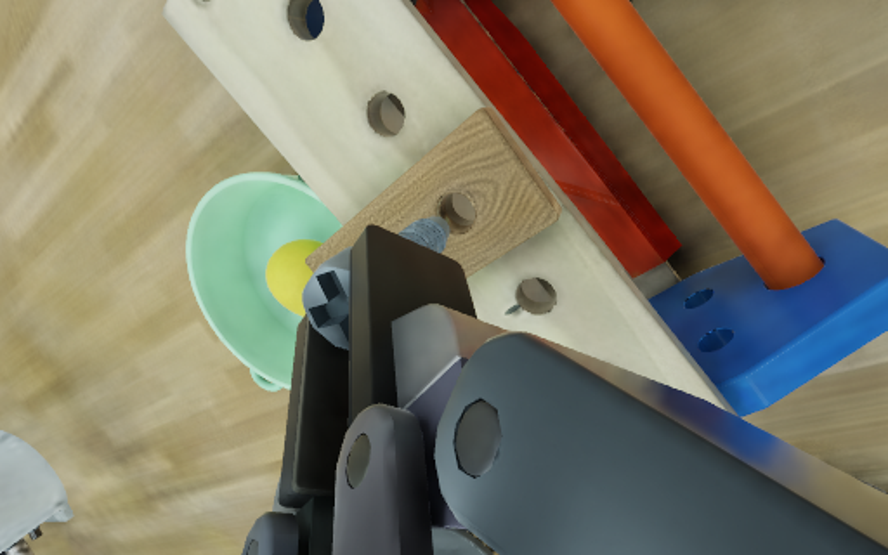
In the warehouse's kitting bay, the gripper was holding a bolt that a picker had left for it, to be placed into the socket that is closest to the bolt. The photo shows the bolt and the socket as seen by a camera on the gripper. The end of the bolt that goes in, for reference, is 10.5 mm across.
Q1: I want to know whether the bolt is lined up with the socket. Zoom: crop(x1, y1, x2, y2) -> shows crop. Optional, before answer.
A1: crop(350, 140, 530, 320)
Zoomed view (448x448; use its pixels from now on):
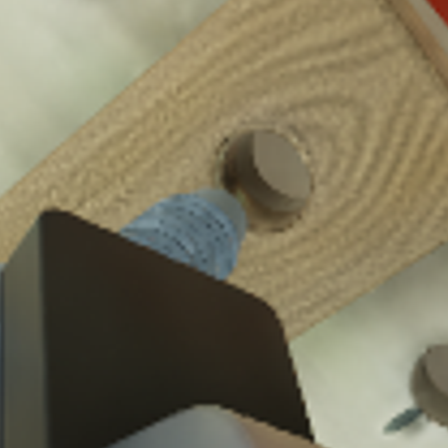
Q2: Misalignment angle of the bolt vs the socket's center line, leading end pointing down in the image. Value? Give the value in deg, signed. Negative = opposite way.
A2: 0
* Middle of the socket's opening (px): [259, 182]
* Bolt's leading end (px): [214, 221]
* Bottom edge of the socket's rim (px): [259, 231]
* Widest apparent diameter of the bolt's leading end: 73 px
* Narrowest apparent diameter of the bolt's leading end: 65 px
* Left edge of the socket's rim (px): [211, 178]
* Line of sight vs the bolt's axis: 26°
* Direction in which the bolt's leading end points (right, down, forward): [0.32, -0.38, 0.87]
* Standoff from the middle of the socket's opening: 17.4 mm
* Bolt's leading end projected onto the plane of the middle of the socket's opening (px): [260, 183]
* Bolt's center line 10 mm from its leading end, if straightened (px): [182, 247]
